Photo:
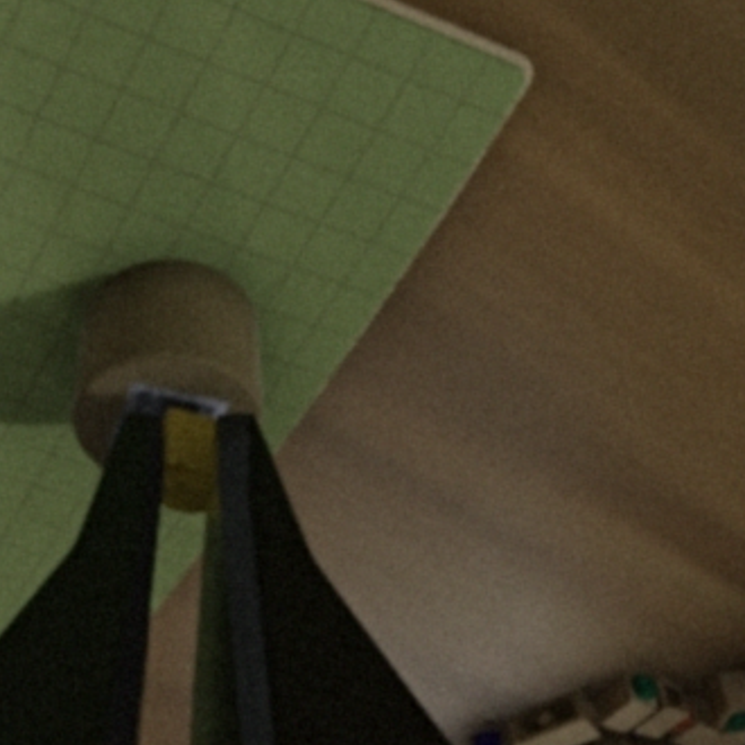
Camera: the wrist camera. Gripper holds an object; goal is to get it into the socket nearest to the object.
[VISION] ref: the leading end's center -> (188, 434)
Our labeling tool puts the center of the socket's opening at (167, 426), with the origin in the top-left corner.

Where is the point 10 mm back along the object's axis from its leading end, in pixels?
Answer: (186, 490)

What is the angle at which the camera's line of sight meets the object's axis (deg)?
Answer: 45

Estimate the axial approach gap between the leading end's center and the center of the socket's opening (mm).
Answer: 2

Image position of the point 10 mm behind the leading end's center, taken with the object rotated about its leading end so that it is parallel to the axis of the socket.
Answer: (187, 490)

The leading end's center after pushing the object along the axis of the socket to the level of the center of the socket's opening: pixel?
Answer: (188, 422)

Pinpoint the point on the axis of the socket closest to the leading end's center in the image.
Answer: (166, 437)

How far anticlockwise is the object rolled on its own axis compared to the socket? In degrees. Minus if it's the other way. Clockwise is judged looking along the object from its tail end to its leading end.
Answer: -3

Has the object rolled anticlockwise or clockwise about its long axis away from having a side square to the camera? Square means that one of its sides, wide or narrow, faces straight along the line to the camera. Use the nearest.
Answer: clockwise

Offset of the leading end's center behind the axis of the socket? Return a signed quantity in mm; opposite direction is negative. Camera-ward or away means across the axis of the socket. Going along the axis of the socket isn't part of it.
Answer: -1

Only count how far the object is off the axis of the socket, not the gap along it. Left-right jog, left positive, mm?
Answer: 3 mm

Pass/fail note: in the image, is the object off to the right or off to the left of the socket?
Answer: Off to the right
